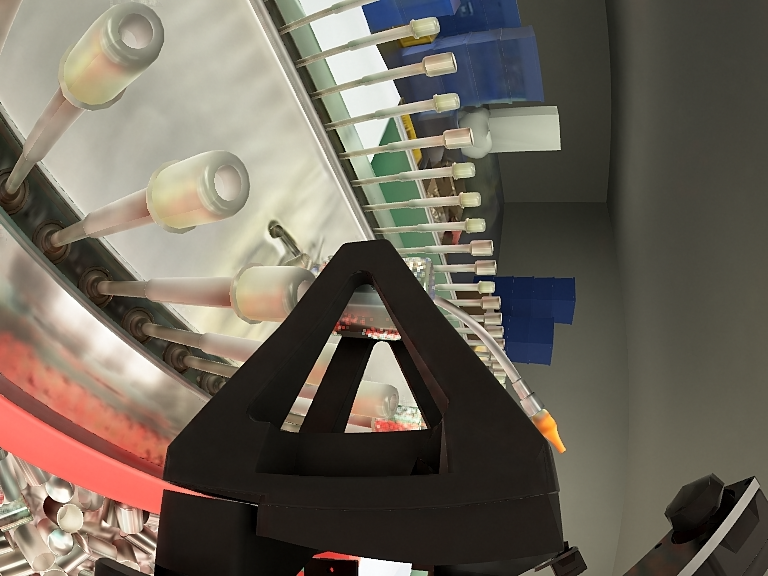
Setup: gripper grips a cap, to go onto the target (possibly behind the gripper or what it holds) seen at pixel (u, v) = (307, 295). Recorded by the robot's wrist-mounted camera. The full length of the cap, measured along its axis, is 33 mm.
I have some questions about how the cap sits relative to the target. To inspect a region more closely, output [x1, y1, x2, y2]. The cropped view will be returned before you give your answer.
[220, 200, 450, 430]
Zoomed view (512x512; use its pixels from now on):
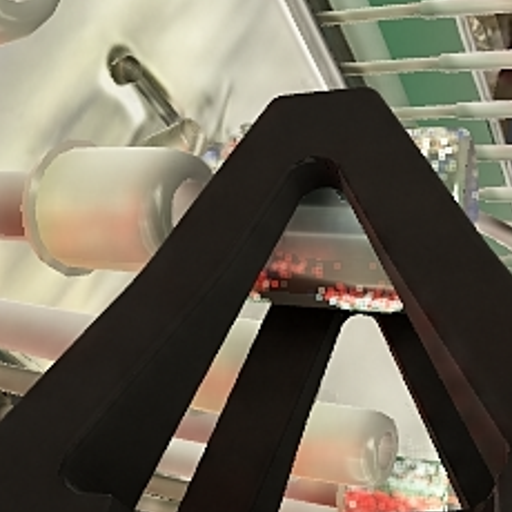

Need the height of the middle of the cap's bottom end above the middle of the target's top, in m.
0.0133 m

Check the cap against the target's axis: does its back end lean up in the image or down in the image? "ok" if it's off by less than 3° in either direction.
ok

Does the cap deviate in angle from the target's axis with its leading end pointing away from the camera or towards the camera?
towards

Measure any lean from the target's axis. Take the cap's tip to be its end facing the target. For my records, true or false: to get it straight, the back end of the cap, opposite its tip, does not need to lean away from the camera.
True

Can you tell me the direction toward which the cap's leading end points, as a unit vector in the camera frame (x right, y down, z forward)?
[-0.98, -0.04, 0.20]

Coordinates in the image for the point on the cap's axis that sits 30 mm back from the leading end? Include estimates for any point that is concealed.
[453, 221]

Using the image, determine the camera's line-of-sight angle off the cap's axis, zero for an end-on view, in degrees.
70°

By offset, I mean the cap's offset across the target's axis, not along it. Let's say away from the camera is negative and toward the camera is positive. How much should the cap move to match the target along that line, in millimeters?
-5.5 mm

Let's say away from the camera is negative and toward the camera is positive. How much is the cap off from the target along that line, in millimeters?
+5.5 mm

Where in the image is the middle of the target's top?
[194, 212]

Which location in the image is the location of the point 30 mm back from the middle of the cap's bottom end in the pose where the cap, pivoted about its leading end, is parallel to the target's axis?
[441, 221]

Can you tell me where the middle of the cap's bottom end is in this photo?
[244, 212]

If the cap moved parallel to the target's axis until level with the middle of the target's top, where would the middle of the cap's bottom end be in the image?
[173, 208]
